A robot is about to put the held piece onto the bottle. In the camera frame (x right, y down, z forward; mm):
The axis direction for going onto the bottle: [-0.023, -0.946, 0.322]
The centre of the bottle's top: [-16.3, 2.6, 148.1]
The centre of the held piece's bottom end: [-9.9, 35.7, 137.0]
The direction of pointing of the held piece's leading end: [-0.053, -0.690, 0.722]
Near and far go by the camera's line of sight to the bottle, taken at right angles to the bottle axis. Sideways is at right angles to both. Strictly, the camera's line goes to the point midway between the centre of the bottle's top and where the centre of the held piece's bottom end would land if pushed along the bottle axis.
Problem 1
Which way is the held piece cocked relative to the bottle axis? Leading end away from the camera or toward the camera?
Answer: away
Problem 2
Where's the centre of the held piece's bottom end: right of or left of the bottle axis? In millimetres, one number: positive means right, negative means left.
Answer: 6
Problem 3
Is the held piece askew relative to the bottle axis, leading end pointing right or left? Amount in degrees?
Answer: 0 degrees
